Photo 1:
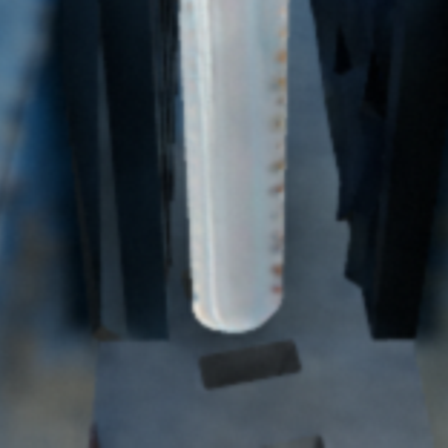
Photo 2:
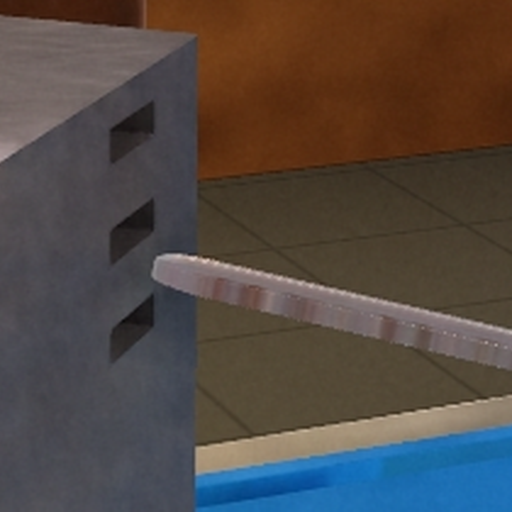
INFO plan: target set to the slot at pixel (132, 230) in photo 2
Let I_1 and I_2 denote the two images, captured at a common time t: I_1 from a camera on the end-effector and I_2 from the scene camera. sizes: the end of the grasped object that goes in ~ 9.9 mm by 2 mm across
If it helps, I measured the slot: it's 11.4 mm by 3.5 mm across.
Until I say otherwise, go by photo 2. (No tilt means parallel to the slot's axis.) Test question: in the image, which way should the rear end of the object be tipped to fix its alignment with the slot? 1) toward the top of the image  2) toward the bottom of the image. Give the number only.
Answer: 1
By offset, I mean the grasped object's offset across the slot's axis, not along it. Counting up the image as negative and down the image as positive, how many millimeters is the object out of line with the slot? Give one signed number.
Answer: +2.9 mm
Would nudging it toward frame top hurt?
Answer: No
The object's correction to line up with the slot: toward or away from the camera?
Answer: Toward
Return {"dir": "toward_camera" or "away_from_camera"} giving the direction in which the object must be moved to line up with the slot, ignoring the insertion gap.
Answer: {"dir": "toward_camera"}
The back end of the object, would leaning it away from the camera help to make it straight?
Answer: No
